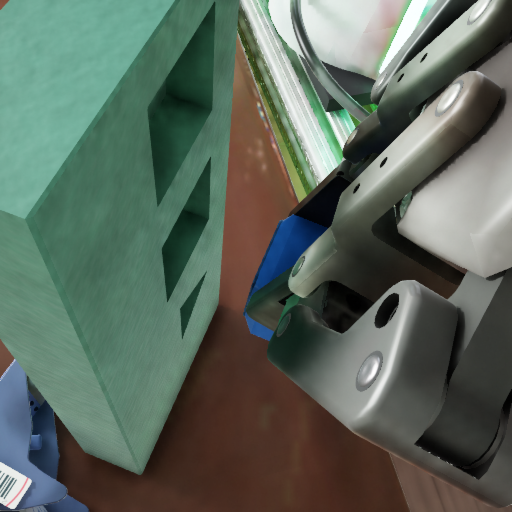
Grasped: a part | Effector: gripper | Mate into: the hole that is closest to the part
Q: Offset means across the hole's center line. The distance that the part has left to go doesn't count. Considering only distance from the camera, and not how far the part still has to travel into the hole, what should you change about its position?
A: Move it closer to the camera

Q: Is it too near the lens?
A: No

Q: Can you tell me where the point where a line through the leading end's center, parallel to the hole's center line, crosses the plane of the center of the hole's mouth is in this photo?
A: [186, 240]

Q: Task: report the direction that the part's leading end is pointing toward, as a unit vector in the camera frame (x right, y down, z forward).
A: [-0.92, -0.38, 0.06]

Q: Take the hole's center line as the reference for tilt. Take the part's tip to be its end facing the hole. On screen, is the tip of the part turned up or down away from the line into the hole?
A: up

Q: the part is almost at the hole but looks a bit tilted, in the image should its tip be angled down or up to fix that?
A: its tip should be angled down.

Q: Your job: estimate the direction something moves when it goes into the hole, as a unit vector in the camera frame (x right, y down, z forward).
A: [-0.93, -0.34, 0.10]

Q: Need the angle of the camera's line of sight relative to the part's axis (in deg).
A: 87

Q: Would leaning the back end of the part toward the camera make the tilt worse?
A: No

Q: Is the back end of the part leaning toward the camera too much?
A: No

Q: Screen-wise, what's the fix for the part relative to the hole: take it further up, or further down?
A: Take it further up on the screen.

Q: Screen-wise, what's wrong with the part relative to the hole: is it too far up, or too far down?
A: It's too far down on the screen.

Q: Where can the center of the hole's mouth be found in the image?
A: [188, 231]

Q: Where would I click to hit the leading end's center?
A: [261, 267]
